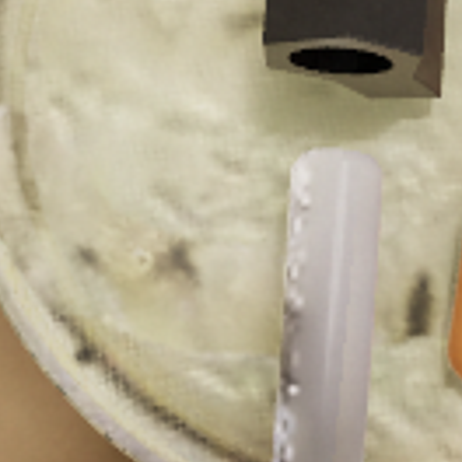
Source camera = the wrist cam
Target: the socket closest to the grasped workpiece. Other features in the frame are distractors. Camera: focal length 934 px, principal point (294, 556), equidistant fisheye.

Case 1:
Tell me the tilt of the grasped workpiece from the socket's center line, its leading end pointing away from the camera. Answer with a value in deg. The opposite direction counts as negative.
+4.3
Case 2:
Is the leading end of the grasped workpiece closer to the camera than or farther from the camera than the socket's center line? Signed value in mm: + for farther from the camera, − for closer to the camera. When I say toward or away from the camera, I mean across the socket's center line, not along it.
+5.8
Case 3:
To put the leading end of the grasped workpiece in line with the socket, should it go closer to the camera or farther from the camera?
closer
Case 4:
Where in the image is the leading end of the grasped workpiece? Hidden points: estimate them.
(338, 157)
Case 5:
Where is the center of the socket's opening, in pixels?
(340, 61)
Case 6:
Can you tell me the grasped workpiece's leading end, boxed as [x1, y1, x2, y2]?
[294, 146, 381, 167]
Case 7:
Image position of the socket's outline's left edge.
(287, 58)
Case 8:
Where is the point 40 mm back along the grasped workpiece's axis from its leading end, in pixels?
(320, 437)
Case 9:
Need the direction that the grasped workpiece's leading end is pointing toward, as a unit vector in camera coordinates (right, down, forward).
[0.06, -0.98, -0.19]
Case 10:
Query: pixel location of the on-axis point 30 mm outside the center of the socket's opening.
(326, 275)
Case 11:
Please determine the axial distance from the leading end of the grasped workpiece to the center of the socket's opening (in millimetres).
12.7 mm
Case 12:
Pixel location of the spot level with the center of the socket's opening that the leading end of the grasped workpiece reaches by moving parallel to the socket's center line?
(344, 72)
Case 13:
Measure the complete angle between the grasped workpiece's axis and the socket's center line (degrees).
4.3°
